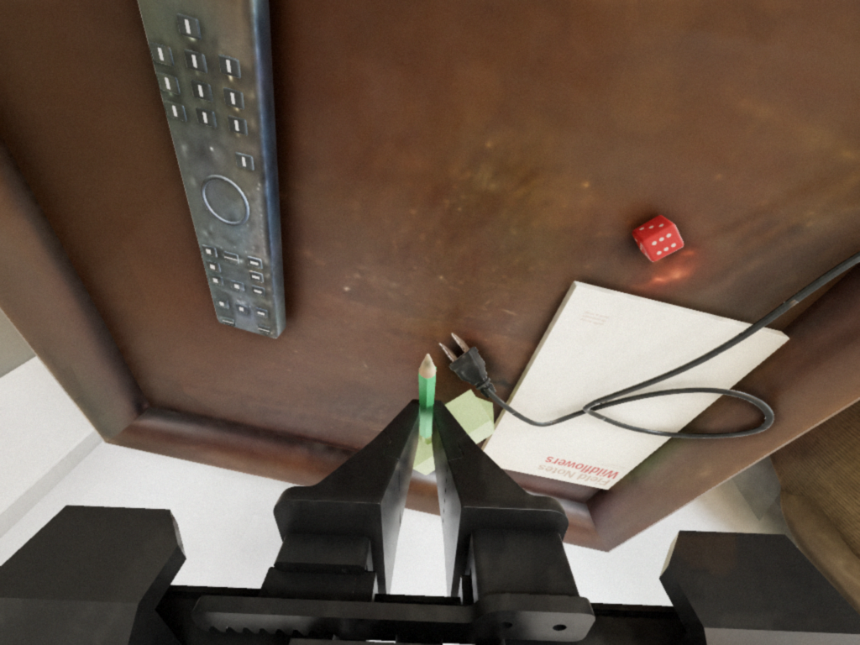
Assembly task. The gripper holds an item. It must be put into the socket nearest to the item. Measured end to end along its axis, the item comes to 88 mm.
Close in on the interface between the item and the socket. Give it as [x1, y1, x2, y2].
[390, 390, 490, 490]
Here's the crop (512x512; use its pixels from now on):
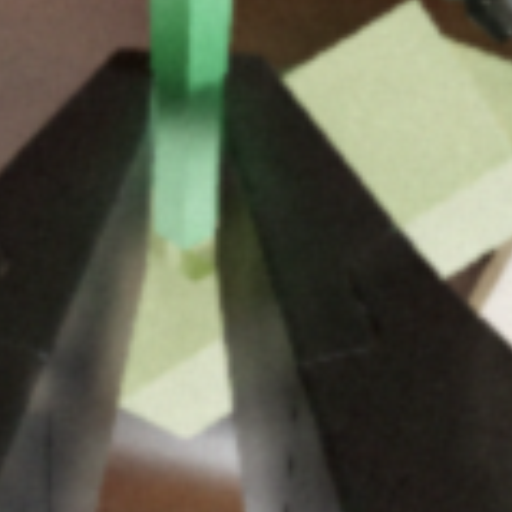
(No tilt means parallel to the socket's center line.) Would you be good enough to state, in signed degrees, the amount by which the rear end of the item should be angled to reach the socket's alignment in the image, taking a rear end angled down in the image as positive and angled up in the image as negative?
+5°
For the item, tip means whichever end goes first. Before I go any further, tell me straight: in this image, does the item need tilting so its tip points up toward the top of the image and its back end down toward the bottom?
Yes
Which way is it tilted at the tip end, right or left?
left
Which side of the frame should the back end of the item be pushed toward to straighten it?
Left
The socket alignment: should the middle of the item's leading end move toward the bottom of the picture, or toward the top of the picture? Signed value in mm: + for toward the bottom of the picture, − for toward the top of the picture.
0.2
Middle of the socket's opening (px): [196, 245]
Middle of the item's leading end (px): [184, 217]
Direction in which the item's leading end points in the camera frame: [-0.02, 0.60, 0.80]
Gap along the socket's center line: 13.7 mm
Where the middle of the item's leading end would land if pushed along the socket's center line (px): [211, 242]
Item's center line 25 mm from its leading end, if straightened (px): [126, 160]
